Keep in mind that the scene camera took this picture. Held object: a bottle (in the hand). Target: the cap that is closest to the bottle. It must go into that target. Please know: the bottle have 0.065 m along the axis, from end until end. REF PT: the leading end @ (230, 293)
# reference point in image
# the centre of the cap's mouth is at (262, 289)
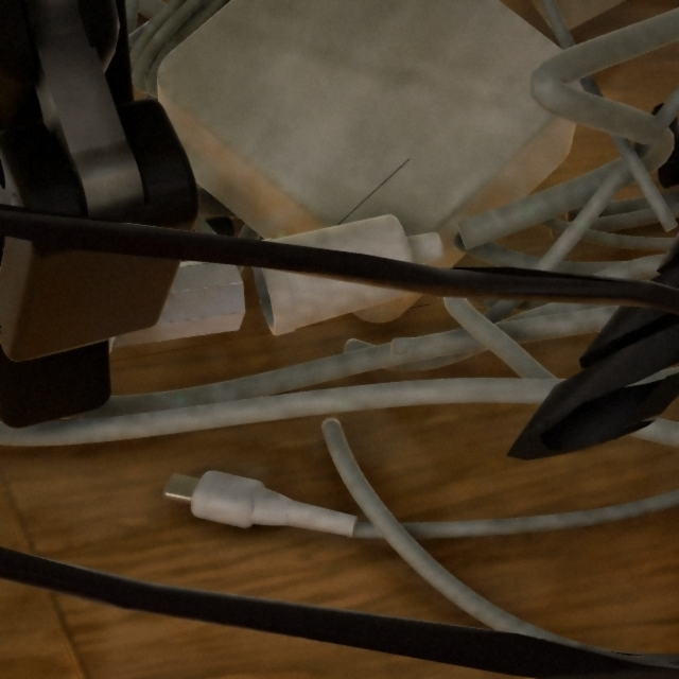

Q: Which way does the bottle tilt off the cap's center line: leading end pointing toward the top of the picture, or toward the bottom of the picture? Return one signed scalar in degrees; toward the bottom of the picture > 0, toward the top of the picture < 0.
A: 6
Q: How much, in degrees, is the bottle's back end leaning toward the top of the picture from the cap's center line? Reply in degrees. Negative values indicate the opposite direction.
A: 6
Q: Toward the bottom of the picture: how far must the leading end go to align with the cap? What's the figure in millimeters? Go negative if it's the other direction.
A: 1
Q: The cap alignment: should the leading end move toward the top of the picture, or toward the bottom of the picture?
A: Down
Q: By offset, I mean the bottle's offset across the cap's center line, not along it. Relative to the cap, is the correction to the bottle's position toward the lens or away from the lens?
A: Away from the lens
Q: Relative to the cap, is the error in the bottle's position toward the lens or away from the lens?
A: Toward the lens
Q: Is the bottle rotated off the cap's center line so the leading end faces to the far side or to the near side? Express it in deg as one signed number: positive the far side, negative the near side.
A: 15
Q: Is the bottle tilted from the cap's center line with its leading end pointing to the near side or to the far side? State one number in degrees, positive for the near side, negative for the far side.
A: -15
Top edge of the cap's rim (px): (252, 250)
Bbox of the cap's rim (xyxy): [251, 250, 273, 328]
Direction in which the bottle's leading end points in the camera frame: [0.91, -0.13, 0.40]
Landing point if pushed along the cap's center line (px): (269, 283)
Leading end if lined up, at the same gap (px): (224, 299)
